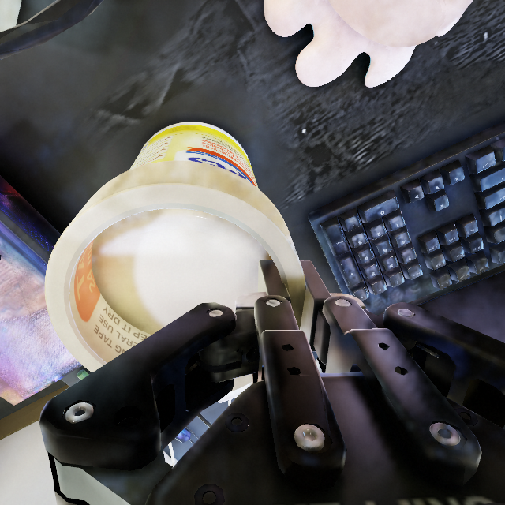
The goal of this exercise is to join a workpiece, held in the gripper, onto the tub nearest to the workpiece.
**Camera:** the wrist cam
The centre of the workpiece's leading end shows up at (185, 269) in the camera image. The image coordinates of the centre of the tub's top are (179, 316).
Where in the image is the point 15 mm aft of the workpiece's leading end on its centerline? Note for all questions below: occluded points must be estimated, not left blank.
(183, 289)

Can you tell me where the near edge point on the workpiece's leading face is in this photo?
(198, 161)

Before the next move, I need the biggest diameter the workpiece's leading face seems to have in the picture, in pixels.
224

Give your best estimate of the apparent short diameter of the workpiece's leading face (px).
193

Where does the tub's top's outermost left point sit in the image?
(60, 306)

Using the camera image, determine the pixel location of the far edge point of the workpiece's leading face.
(175, 353)

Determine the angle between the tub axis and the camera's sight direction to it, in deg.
37.9

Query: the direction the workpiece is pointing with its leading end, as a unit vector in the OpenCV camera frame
[-0.08, -0.48, 0.88]

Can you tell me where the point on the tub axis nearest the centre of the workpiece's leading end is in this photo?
(179, 319)

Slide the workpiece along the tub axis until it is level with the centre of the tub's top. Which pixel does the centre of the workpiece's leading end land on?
(185, 267)

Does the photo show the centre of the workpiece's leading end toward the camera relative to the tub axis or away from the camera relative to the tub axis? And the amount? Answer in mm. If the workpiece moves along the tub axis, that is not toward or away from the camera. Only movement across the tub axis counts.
27 mm toward

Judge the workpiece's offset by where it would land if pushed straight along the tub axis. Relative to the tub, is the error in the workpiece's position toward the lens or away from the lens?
Toward the lens

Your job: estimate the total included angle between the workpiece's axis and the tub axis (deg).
0.7
